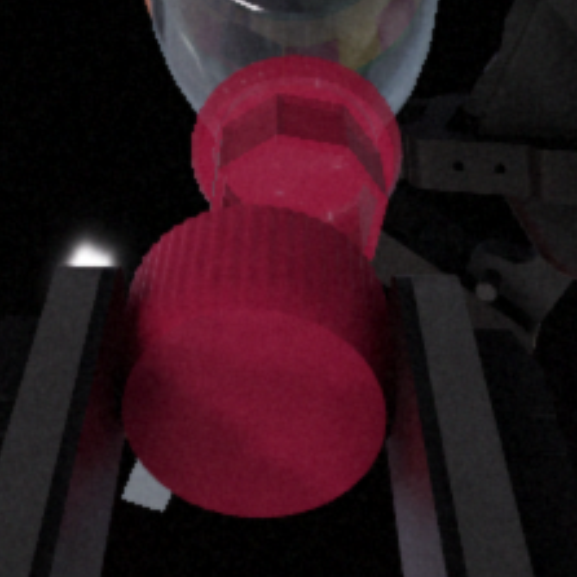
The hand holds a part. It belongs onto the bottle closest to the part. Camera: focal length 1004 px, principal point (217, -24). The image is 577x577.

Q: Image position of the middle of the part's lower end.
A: (256, 315)

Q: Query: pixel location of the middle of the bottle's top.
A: (297, 214)

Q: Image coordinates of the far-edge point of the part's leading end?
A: (257, 417)

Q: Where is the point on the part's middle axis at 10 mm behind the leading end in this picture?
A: (254, 376)

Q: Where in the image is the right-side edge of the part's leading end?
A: (387, 318)

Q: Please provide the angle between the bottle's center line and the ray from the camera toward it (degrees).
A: 33

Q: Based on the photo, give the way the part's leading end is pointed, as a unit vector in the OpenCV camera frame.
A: [0.06, -0.34, 0.94]

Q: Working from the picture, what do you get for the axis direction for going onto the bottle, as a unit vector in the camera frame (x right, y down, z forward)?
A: [0.06, -0.34, 0.94]

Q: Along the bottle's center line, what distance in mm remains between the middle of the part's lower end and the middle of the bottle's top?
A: 21.0 mm

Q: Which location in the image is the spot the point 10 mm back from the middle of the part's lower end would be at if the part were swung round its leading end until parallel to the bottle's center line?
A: (254, 375)

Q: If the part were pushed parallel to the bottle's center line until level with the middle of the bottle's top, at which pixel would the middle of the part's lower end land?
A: (260, 214)

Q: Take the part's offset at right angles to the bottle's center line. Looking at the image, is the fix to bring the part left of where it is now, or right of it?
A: The fix is to bring it right.

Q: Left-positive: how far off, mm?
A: 5.1 mm

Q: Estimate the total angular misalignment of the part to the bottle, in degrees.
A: 0
